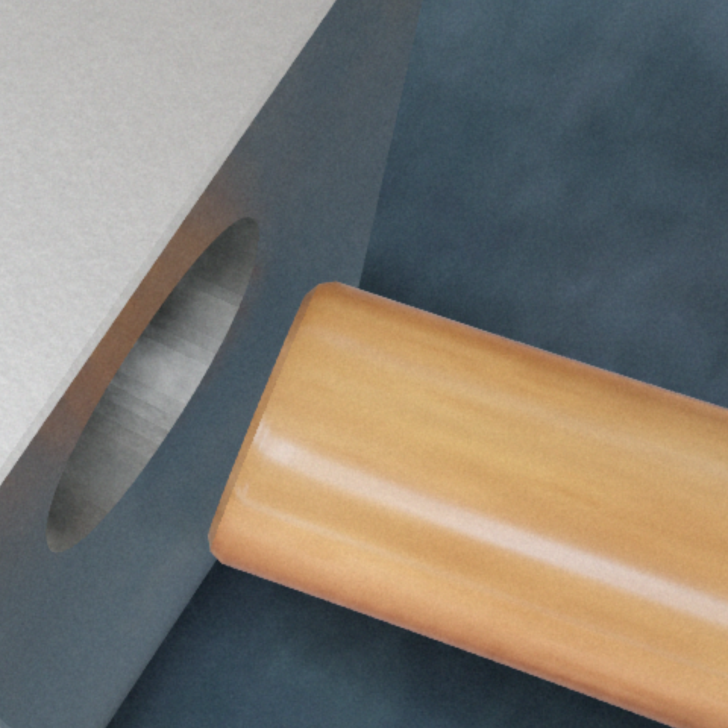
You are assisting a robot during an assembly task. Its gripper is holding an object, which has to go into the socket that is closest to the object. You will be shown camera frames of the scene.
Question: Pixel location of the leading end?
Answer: (256, 416)
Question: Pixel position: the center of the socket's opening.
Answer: (155, 389)
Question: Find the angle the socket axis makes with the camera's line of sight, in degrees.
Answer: 75.7
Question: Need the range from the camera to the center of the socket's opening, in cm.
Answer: 10.7 cm
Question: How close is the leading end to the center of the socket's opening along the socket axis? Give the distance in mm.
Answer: 6.6 mm
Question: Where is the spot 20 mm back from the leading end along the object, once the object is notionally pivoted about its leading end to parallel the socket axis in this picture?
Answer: (474, 522)
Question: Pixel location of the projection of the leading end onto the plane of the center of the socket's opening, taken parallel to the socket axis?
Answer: (191, 384)
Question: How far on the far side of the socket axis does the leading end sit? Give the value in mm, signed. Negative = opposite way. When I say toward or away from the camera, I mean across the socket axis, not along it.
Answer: 10.9
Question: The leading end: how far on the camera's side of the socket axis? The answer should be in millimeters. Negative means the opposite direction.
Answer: -10.9
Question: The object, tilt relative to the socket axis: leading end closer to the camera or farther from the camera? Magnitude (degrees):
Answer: 8.1° closer
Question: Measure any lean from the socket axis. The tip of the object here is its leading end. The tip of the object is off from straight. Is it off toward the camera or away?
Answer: toward
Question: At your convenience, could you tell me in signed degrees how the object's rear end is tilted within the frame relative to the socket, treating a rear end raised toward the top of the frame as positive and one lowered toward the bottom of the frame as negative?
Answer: +8.3°
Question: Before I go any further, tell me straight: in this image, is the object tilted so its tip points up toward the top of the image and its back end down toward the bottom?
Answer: No
